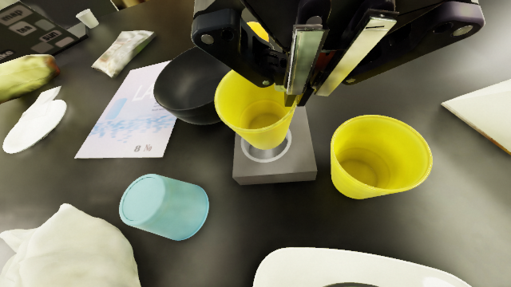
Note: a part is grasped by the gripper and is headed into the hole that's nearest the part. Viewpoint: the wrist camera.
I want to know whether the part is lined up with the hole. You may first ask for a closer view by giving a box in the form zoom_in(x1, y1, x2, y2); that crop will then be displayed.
zoom_in(200, 30, 360, 190)
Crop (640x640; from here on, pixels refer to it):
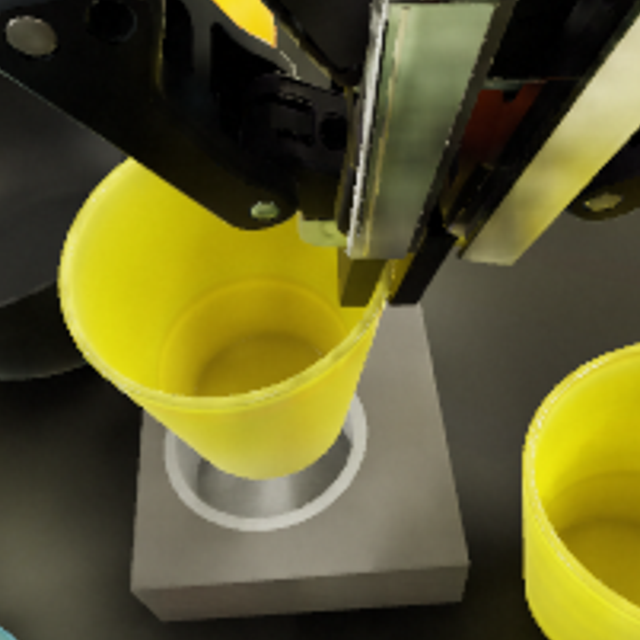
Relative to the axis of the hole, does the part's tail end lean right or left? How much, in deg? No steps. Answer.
0°
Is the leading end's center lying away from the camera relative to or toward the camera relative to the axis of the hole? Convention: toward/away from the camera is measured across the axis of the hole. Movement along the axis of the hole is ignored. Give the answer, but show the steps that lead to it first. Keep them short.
Leading end at (265, 403), hole at (262, 435)
Gap along the axis ≈ 14.1 mm
Pushed straight in, it lands at (271, 425)
Its miss has a component of 6.9 px away from the camera
Scale that way ≈ 2.38 px/mm
Offset = 6.9 / 2.38 = 2.9 mm
Answer: Away
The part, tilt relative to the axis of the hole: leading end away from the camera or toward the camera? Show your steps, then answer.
Leading end at (265, 403)
50 mm back along its center line: (242, 325)
If it were straight, that would be at (234, 303)
The difference has a component of 22.2 px toward the camera
At about 2.74 px/mm, that's 22.2 / 2.74 = 8.1 mm
Its tail end leans asin(8.1 / 50) = 9° that way, so its leading end points away from the camera
Answer: Away
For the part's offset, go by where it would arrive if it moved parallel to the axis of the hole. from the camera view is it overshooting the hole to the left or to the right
to the right
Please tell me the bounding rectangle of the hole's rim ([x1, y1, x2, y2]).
[175, 362, 353, 517]
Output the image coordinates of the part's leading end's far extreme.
(243, 336)
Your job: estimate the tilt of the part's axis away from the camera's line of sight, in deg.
26
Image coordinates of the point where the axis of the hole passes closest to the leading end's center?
(255, 414)
